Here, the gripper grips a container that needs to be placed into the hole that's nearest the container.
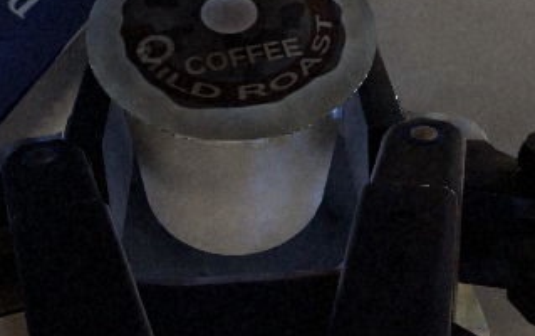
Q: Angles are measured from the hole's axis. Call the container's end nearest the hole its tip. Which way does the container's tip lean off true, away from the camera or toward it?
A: Toward

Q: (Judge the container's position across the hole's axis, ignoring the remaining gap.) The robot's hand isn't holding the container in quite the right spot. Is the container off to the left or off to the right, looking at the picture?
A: It's off to the left.

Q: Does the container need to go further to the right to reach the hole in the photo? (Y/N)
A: Y

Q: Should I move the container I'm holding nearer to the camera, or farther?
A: I should move it farther.

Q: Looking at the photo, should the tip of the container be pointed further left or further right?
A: It should be pointed further left.
